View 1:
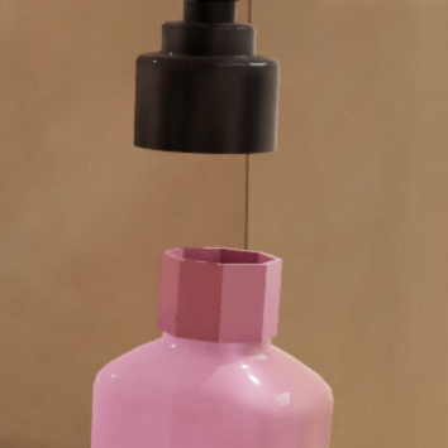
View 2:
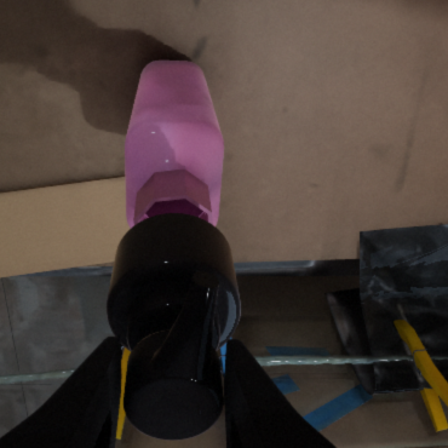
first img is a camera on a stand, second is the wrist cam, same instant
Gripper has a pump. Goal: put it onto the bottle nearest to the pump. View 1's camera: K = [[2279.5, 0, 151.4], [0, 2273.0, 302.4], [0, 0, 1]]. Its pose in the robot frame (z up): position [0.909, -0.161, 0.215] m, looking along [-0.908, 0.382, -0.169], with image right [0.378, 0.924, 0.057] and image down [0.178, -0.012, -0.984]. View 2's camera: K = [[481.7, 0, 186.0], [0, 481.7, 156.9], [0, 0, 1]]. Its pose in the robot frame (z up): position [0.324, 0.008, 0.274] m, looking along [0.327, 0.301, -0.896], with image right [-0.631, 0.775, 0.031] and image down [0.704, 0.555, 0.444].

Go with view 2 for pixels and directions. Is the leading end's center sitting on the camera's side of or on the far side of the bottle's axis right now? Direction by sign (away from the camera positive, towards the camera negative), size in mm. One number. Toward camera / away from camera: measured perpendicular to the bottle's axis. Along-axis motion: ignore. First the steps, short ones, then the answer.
View 2: leading end at [173, 263], bottle at [174, 230]
View 1: leading end at [204, 146], bottle at [221, 255]
Let g be the gap along the axis, d the offset away from view 2's camera, and s the offset to the right in view 2
s ≈ -0.3 mm
In view 2 it looks 9.9 mm out along the axis: 0.57 g + 0.82 d = 9.9
In view 1 it looks 26.7 mm out along the axis: 0.99 g - 0.07 d + 0.13 s = 26.7
Solving: g = 26.6 mm, d = -6.4 mm
Answer: -6.4
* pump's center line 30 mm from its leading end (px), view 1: [209, 24]
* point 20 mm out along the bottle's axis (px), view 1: [227, 175]
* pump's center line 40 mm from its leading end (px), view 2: [173, 373]
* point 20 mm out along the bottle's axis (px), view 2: [174, 266]
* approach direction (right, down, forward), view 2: [-0.03, -0.44, 0.90]
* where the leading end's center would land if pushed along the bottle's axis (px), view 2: [173, 214]
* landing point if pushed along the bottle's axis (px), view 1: [198, 252]
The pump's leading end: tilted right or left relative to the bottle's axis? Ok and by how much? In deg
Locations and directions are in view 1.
right, 1°
